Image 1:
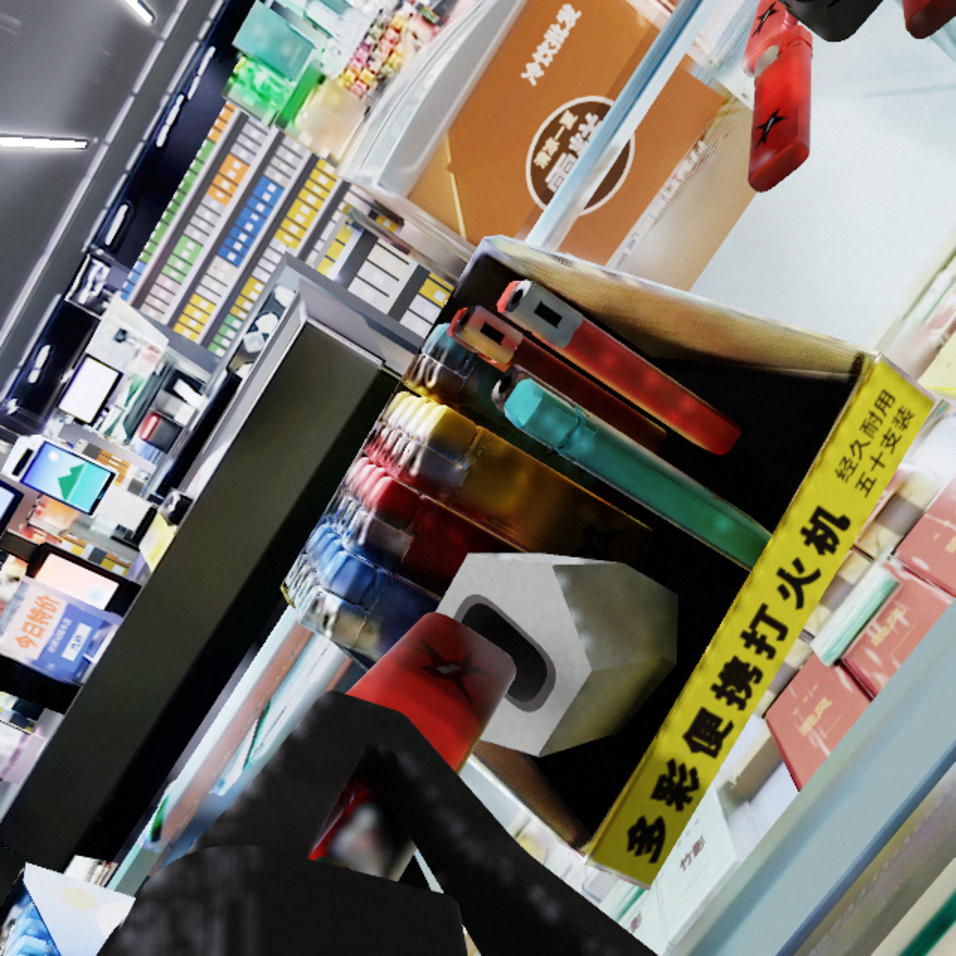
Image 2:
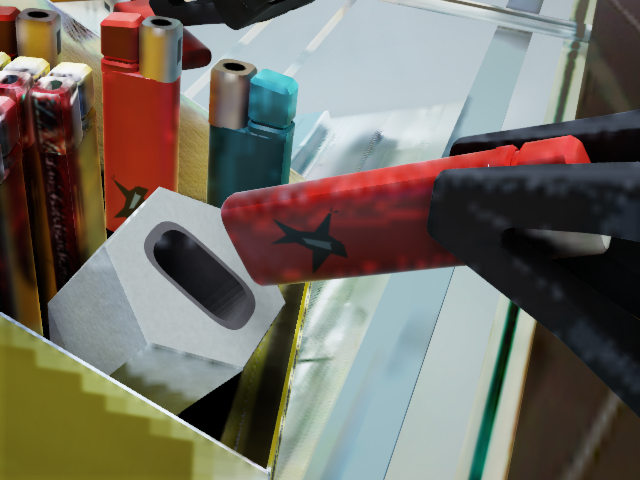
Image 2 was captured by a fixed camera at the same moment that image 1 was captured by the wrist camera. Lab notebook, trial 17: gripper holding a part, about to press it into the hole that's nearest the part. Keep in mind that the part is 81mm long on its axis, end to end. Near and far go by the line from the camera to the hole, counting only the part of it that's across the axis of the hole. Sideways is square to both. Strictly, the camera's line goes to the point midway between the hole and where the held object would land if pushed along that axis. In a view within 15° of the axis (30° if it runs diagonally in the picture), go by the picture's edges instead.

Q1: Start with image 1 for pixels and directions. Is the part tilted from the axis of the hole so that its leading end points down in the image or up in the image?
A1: Up

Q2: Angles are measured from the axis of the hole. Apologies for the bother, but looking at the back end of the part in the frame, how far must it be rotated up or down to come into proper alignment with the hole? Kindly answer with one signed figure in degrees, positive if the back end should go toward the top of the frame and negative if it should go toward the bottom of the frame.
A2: +18°

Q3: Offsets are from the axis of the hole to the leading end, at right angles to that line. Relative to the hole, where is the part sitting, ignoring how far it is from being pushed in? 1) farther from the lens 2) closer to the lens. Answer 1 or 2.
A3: 2

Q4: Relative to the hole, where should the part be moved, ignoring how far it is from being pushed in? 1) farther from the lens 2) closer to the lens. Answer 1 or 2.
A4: 1

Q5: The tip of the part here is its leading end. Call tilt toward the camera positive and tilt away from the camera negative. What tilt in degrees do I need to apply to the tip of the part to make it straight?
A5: +20°

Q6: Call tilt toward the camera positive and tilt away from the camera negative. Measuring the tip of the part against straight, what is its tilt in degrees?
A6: -20°
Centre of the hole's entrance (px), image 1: x=501, y=651
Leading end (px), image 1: x=467, y=649
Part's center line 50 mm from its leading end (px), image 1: x=384, y=757
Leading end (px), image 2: x=243, y=241
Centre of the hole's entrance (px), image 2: x=201, y=275
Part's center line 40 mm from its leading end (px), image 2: x=400, y=219
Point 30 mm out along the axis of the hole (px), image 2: x=271, y=215
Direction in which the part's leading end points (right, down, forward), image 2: [-0.85, 0.11, 0.51]
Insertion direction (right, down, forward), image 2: [-0.59, 0.45, 0.67]
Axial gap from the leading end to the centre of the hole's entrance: 15.3 mm
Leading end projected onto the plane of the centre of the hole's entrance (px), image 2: x=209, y=270
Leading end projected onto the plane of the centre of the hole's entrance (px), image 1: x=509, y=643

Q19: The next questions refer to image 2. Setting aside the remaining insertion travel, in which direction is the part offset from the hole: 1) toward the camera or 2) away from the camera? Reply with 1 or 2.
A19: 2
